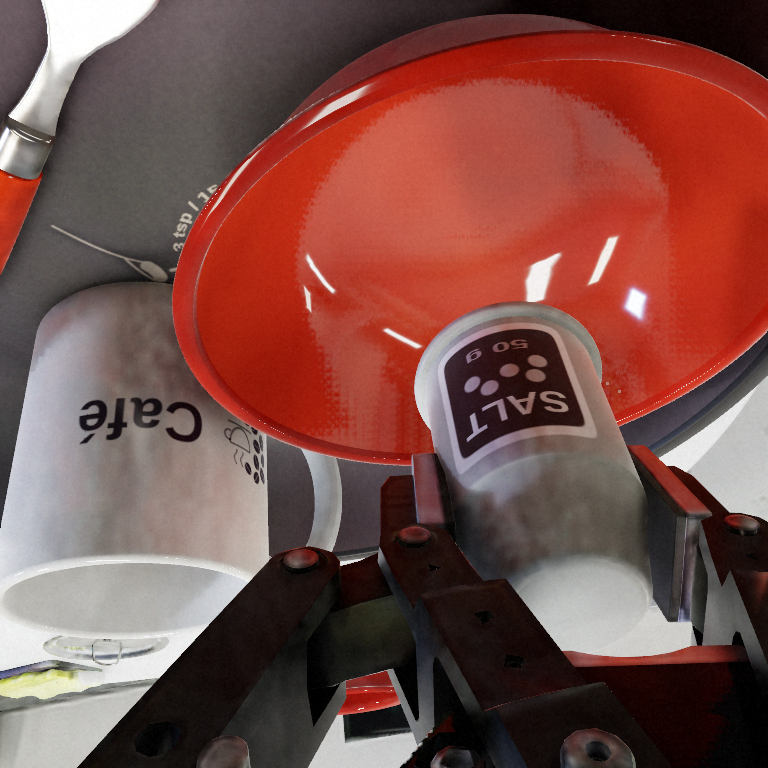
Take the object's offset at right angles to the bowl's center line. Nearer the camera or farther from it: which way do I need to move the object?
Nearer the camera.
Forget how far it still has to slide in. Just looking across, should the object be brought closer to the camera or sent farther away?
closer
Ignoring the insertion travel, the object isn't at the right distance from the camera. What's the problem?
It's too far from the camera.
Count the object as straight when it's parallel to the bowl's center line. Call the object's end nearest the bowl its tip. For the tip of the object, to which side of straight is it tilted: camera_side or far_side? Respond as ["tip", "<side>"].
["tip", "far_side"]
